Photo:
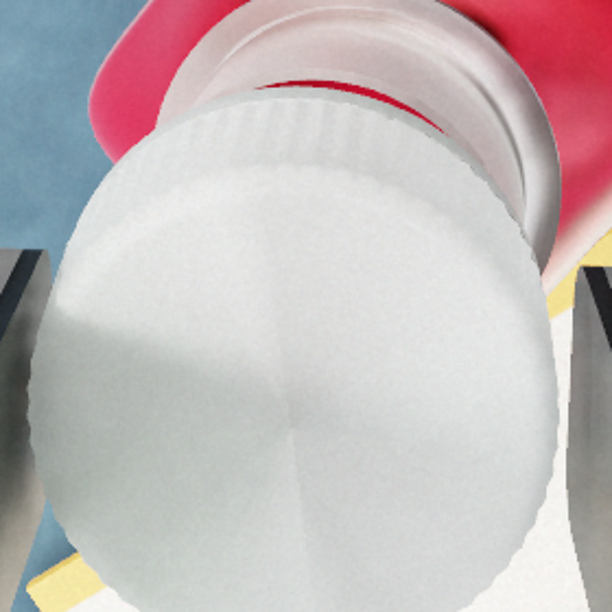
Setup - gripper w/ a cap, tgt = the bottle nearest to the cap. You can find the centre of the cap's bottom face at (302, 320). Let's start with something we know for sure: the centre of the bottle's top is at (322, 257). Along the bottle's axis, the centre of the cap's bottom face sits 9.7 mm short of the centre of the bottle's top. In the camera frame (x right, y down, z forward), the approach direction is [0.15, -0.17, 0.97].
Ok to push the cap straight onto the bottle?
No. Tilt the cap's tail end 7° to the left, pivoting on its leading end. Shift the cap 2 mm nearer to the camera. Then guide it straight on.
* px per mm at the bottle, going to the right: 11.4
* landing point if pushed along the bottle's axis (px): (319, 275)
